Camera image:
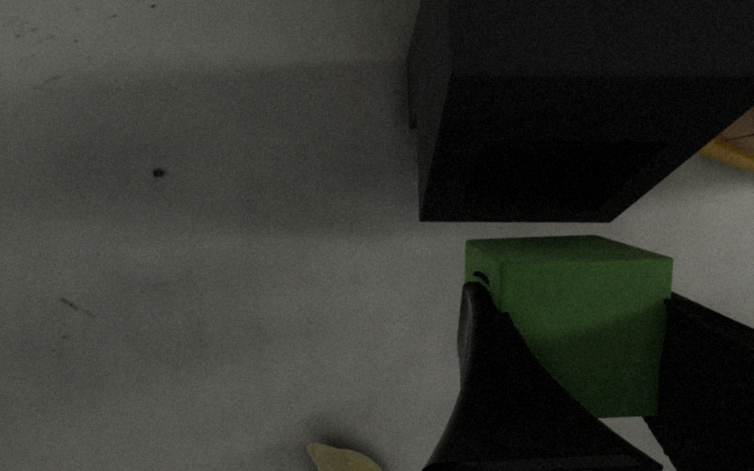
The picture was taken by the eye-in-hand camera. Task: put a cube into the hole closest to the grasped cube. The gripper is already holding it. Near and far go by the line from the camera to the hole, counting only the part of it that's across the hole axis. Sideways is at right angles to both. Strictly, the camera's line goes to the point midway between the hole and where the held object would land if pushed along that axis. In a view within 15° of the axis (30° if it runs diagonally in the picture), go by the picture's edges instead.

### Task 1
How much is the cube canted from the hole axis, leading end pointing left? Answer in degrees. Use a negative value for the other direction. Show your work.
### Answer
Leading end at (555, 246)
30 mm back along its center line: (553, 370)
If it were straight, that would be at (572, 381)
The difference has a component of 18.9 px left
At about 4.74 px/mm, that's 18.9 / 4.74 = 4.0 mm
Its rear end leans asin(4.0 / 30) = 8° that way, so its leading end points right
Final answer: -8

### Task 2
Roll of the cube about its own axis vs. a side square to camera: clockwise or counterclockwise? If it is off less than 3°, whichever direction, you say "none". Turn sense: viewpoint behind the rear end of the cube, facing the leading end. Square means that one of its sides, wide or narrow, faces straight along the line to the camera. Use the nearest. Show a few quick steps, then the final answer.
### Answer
Across its leading end, its midline runs from (480, 248) to (631, 243)
Square to the camera, that would run from (478, 244) to (641, 248)
So it's rolled about 22° clockwise
Final answer: clockwise

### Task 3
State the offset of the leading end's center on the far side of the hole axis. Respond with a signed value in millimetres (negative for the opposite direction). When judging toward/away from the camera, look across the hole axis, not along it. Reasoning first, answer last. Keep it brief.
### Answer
Leading end at (555, 246), hole at (549, 180)
Gap along the axis ≈ 16.4 mm
Pushed straight in, it lands at (548, 181)
Its miss has a component of 0.8 px away from the camera
Scale that way ≈ 1.72 px/mm
Offset = 0.8 / 1.72 = 0.5 mm
Final answer: 0.5

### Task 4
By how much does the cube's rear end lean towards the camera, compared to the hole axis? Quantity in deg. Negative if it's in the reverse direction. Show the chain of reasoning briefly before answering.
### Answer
If it were straight, the cube would be seen about 73° from end-on
It's seen about 99° from end-on
Its rear end leans 99 - 73 = 26° away from the camera, so its leading end points towards the camera
Final answer: -26

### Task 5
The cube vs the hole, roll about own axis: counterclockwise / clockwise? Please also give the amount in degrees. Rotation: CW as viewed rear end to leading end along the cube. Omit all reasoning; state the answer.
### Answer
1° clockwise

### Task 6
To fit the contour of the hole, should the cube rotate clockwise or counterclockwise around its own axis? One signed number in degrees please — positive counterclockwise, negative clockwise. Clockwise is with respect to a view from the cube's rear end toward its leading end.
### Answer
1

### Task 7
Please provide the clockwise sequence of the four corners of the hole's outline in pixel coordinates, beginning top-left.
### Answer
(485, 140), (672, 141), (596, 210), (457, 209)

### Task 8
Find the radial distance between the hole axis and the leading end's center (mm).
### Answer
0.6
